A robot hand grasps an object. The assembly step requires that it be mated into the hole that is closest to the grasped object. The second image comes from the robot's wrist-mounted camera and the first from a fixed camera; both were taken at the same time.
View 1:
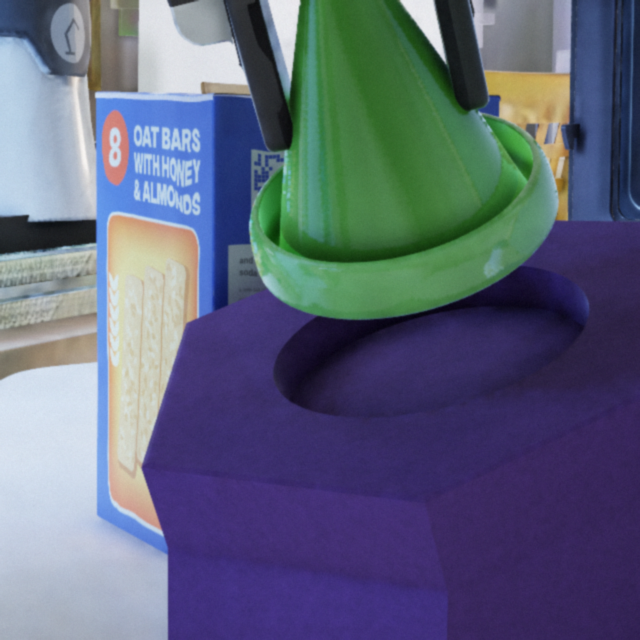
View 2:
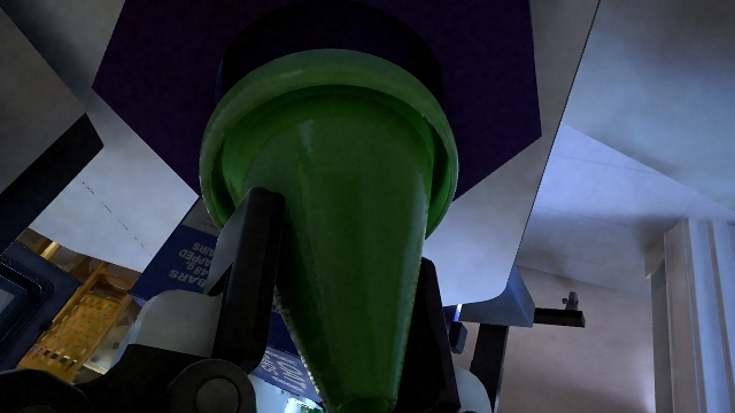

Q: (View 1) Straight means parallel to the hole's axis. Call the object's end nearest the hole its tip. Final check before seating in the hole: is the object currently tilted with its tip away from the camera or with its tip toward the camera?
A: It is tilted with its tip 9° away from the camera.

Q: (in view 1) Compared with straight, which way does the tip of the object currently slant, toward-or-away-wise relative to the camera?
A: Away from the camera

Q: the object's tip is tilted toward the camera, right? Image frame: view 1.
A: no

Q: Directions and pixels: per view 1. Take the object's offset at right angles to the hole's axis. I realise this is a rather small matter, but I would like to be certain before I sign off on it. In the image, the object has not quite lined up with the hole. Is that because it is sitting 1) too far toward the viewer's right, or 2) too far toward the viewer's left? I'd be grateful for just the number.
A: 1

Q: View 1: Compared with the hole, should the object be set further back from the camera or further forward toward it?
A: Further back
